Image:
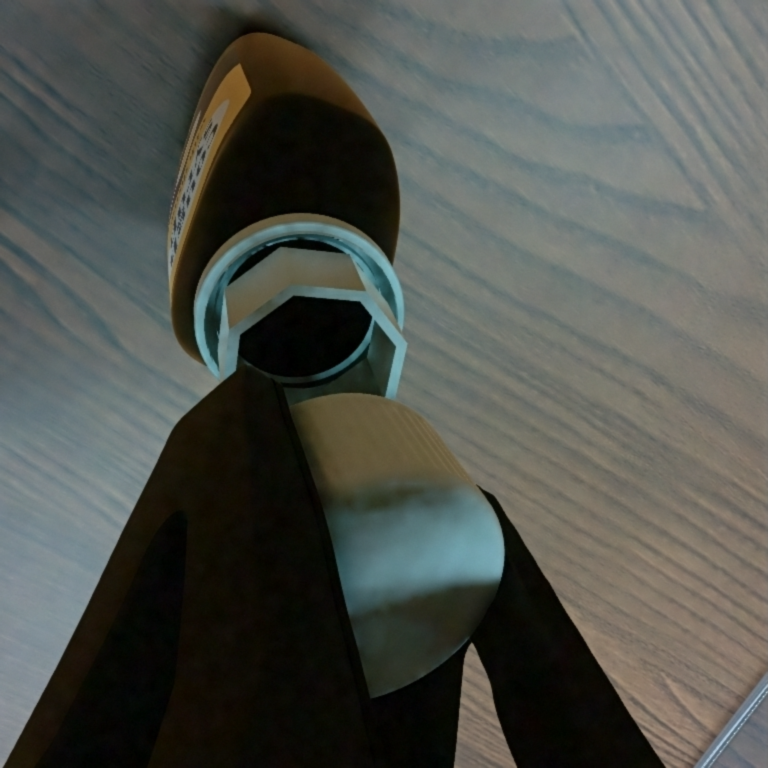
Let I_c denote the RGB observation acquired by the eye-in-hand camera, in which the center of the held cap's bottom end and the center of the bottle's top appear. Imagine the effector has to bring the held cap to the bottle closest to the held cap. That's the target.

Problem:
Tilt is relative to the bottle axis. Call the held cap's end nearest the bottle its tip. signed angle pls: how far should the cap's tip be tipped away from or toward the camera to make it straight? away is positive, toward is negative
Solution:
-2°
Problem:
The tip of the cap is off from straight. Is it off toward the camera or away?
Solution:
away
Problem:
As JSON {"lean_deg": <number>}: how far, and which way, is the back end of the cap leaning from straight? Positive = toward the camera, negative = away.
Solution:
{"lean_deg": 2}
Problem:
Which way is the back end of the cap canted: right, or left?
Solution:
It's canted right.
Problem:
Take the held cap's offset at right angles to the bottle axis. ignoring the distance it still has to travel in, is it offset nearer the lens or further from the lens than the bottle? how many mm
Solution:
further from the lens, 7.3 mm
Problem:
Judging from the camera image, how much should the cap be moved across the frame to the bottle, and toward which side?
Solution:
2.4 mm toward the right
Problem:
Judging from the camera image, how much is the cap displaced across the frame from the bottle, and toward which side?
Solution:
2.4 mm toward the left
